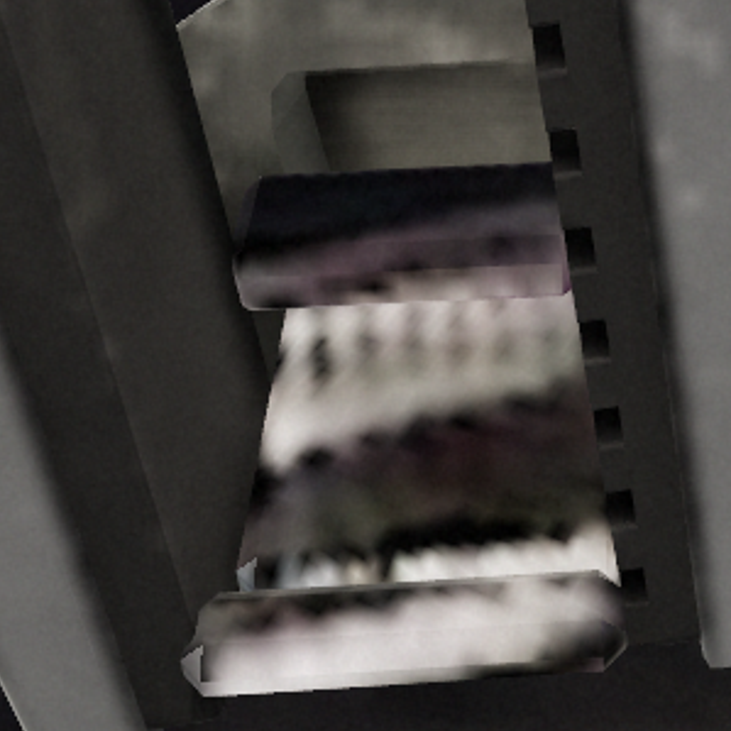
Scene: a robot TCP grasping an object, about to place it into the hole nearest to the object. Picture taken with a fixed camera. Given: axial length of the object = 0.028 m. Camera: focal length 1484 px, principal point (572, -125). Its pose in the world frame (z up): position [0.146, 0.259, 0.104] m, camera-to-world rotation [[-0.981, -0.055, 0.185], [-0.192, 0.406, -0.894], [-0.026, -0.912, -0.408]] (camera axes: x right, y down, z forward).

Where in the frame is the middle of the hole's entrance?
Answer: (452, 177)

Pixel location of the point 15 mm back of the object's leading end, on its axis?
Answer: (417, 440)

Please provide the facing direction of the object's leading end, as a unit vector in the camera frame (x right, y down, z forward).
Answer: [-0.03, -0.45, 0.89]

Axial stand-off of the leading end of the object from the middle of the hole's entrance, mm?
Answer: Hard to tell from nearly end-on: roughly 8 to 19 mm. A side view would settle it.

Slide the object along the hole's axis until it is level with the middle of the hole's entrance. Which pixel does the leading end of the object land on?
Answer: (442, 177)

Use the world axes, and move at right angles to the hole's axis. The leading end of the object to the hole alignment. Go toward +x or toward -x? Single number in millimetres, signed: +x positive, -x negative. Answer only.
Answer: -0.6

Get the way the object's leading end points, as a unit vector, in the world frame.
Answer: [0.22, -0.97, 0.05]

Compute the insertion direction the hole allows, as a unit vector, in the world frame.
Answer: [0.23, -0.91, -0.36]

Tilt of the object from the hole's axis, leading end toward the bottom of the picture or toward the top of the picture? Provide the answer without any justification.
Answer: up

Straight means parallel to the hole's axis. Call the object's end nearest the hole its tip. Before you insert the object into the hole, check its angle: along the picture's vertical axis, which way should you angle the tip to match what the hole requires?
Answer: Down

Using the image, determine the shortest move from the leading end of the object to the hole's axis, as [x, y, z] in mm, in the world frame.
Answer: [-0.6, -0.1, -0.1]
